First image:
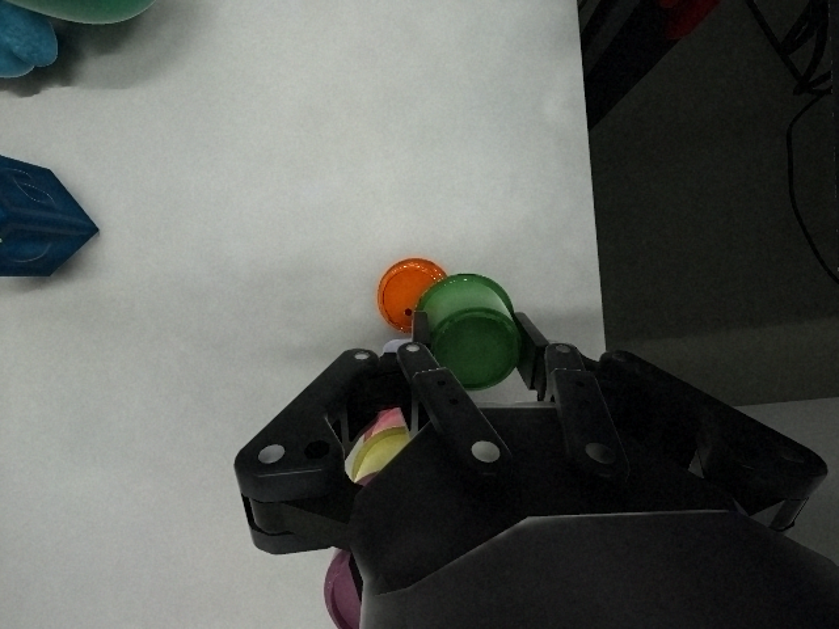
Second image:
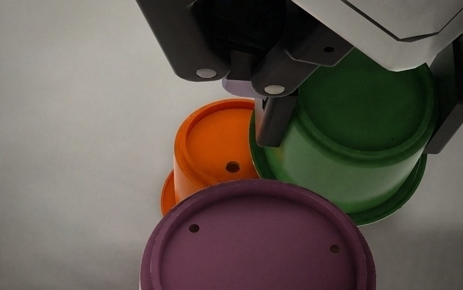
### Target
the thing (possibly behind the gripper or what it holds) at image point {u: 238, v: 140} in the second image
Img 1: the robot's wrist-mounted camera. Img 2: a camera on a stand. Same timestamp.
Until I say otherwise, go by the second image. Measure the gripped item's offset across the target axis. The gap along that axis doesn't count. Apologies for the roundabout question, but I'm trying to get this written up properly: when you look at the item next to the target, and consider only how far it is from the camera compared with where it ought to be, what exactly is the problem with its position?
It's too close to the camera

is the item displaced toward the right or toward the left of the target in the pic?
toward the right

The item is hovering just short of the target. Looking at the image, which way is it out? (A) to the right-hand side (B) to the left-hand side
A

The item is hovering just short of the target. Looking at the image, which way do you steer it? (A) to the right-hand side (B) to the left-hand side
B

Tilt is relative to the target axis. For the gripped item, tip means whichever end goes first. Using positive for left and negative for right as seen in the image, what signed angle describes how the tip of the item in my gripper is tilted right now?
7.3°

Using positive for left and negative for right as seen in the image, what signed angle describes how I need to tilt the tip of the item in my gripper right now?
-7.3°

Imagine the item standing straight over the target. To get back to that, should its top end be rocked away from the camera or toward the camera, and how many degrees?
Away from the camera, 16.5 degrees.

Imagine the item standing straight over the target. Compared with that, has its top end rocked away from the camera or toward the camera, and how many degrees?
Toward the camera, 16.5 degrees.
